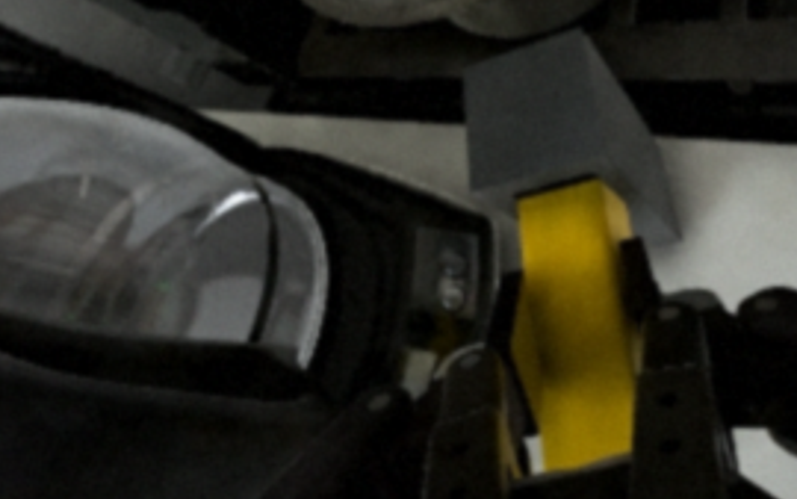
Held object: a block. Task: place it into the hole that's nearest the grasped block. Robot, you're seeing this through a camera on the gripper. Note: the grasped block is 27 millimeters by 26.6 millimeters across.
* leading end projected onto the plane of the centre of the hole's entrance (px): (572, 194)
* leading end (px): (573, 201)
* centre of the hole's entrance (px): (567, 196)
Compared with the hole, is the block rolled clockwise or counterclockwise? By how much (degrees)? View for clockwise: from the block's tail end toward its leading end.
0 deg
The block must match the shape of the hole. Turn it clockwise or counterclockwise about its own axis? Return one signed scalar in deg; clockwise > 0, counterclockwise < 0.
0
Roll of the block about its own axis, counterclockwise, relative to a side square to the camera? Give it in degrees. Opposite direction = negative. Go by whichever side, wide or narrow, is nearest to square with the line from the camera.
18
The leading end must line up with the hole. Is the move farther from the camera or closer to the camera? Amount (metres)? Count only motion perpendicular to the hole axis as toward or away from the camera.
Hard to tell from this view: somewhere between 0.0080 m closer and 0.0040 m farther. I'd look again from closer, or from another side.
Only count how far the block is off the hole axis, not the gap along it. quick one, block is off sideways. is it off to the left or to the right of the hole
to the right
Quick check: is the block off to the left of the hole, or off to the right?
It's off to the right.
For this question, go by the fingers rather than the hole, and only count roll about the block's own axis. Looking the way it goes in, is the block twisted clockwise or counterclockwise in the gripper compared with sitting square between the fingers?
It's twisted counterclockwise in the gripper.
